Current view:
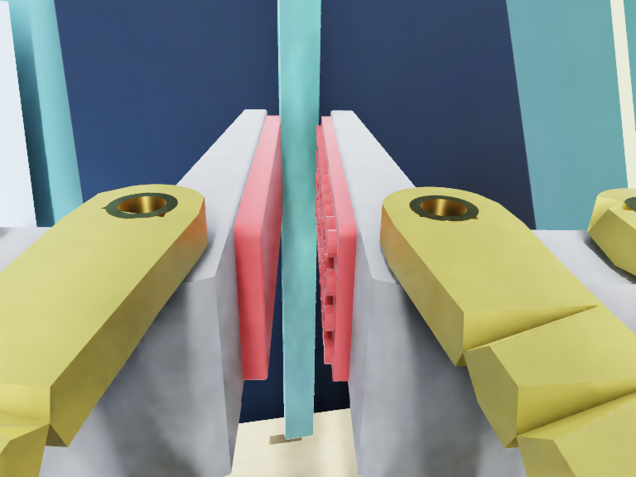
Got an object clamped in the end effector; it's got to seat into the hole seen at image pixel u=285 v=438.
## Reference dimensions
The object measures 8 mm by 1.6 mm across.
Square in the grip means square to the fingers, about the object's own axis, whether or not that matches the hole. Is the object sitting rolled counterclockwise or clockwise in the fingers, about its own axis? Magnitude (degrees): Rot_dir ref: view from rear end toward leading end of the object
counterclockwise, 11°
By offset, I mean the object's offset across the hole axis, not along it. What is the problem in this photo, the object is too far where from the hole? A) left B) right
B
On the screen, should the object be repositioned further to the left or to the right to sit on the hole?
It should be repositioned further to the left.
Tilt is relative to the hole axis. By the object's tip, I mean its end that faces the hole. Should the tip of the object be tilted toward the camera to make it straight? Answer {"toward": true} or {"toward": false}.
{"toward": true}
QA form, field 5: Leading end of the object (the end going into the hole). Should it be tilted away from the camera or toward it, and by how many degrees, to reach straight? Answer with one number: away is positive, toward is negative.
-8°
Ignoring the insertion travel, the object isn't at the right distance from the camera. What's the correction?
Move it farther from the camera.
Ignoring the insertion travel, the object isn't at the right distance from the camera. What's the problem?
It's too close to the camera.
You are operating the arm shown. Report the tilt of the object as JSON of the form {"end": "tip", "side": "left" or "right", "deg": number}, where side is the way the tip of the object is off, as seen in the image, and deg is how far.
{"end": "tip", "side": "left", "deg": 7}
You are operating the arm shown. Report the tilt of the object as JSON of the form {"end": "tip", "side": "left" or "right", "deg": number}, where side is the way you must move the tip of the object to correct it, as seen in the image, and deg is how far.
{"end": "tip", "side": "right", "deg": 7}
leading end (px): [298, 435]
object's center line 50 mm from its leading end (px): [299, 283]
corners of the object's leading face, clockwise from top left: [284, 435], [312, 431], [313, 435], [285, 440]
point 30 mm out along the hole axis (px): [270, 357]
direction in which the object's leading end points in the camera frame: [-0.02, 0.90, 0.44]
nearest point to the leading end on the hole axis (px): [279, 405]
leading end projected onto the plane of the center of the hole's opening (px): [305, 470]
